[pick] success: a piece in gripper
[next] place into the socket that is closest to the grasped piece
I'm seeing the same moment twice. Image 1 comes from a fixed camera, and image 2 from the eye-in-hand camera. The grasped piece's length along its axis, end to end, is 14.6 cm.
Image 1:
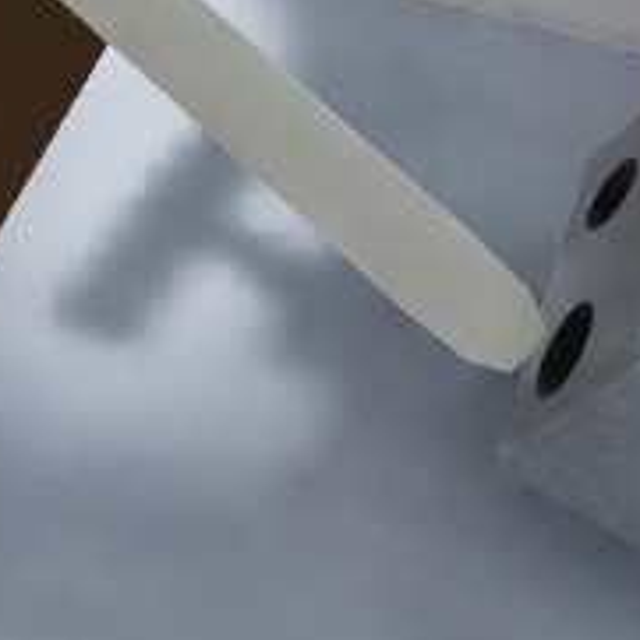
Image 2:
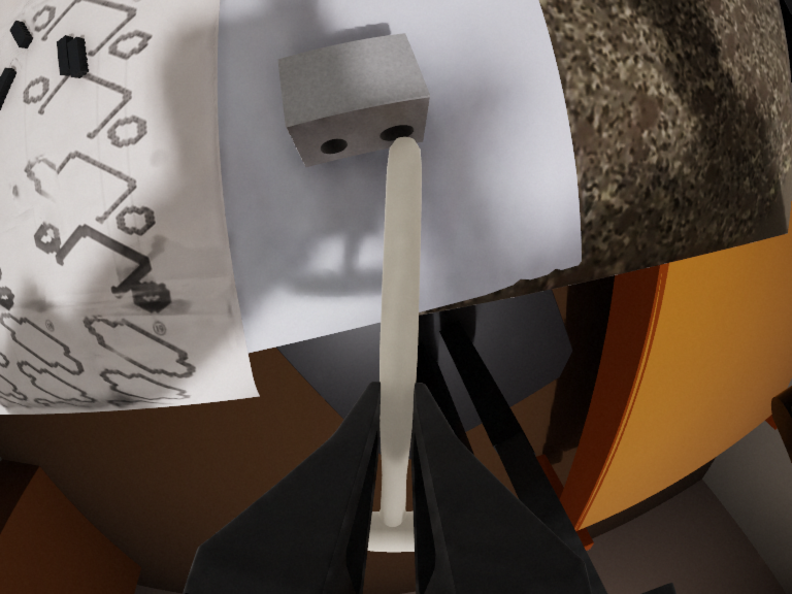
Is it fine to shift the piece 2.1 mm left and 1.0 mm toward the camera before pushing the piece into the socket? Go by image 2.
No. Swing the piece's tail end 15.0° right and 3.2° away from the camera, pivoting on its leading end. Then make that move, and push it straight in.
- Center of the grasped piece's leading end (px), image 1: [527, 351]
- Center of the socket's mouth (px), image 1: [564, 349]
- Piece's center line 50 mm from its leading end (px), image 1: [185, 49]
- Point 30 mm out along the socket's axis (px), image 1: [321, 211]
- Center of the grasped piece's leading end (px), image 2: [405, 140]
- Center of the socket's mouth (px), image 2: [396, 133]
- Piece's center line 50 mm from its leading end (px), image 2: [401, 273]
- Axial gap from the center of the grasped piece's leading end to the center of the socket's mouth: 3.5 mm
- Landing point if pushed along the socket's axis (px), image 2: [402, 132]
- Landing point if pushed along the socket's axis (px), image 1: [556, 367]

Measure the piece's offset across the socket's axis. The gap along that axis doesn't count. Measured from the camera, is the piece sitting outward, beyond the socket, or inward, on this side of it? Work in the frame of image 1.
Inward

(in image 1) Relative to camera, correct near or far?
Far
